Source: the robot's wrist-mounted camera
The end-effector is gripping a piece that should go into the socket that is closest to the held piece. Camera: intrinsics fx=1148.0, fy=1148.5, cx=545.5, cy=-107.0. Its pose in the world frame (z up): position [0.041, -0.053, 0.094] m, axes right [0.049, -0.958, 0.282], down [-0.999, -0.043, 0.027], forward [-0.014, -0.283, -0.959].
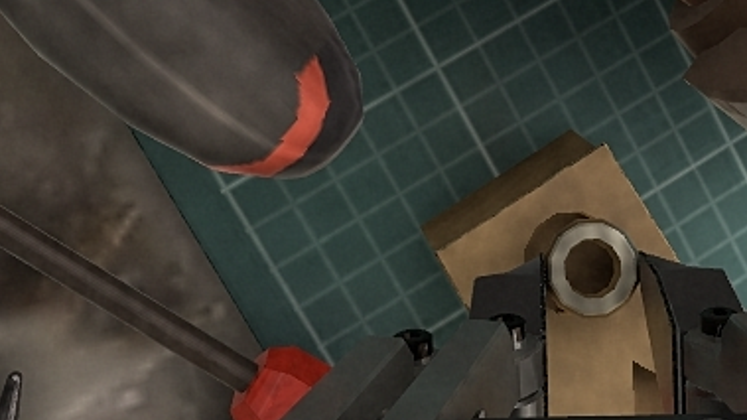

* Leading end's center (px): [589, 268]
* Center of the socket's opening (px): [572, 262]
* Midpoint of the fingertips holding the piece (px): [590, 264]
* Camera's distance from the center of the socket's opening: 24.4 cm
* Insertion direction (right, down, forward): [-0.09, 0.28, 0.96]
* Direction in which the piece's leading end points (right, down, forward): [-0.01, 0.31, 0.95]

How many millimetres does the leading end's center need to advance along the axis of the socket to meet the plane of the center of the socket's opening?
Hard to tell from nearly end-on: probably 0 to 16 mm. A side view would settle it.
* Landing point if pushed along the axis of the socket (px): [587, 267]
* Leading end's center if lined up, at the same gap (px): [574, 263]

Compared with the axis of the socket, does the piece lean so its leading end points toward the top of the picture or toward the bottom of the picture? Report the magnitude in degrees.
Down, 2°

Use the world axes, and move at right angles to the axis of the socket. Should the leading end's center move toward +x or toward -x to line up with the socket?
+x

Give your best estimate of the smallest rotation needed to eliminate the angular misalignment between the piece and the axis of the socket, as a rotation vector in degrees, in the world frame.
[5, -2, -1]

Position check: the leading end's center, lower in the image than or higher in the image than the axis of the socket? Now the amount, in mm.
Lower, 1 mm

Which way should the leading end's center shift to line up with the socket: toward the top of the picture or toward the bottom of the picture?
Up

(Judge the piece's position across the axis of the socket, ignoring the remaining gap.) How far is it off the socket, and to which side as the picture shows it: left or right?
3 mm to the right

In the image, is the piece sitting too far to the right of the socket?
Yes

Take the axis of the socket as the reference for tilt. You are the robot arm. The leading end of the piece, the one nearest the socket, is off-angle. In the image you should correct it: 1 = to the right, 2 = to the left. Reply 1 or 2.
2

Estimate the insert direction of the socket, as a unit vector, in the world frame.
[-0.30, -0.19, -0.93]
